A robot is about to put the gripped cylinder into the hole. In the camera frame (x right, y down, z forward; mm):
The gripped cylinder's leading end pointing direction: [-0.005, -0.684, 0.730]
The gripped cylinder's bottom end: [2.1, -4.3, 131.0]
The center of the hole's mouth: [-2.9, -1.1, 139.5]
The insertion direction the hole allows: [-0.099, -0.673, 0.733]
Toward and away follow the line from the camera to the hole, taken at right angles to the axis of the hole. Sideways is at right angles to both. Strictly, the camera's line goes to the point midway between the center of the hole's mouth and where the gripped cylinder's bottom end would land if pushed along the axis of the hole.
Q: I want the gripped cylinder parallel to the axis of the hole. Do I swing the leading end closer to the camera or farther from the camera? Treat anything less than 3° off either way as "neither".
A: neither

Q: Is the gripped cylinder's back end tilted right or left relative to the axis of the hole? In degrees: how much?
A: 5° left

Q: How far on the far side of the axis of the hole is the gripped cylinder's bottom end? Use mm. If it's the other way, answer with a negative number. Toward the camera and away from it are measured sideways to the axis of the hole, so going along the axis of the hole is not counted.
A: -7.6

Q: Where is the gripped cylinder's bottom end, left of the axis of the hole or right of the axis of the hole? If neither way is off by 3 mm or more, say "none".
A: Right
